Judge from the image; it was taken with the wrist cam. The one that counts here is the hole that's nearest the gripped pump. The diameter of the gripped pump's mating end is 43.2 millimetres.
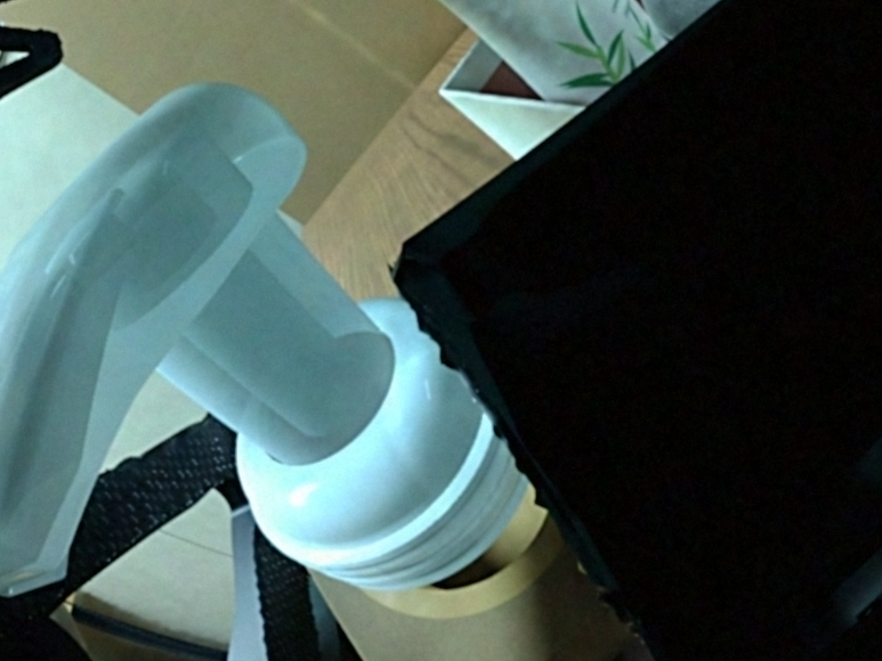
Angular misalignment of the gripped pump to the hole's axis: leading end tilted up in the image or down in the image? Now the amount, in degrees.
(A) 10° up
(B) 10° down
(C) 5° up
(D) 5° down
B

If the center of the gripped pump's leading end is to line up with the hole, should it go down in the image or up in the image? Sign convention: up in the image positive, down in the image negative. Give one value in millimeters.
2.2

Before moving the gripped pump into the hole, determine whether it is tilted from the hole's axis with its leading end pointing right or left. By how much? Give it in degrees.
Right, 7°

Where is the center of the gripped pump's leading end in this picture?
(407, 460)

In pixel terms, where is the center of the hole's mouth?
(442, 482)

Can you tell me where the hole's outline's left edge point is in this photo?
(344, 495)

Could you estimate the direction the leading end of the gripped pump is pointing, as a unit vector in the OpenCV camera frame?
[0.55, 0.68, 0.49]

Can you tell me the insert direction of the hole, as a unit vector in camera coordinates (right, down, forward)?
[0.45, 0.59, 0.67]

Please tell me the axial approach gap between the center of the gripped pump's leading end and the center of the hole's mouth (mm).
23.5 mm

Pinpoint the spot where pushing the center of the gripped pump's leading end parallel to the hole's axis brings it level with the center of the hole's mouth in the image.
(454, 490)
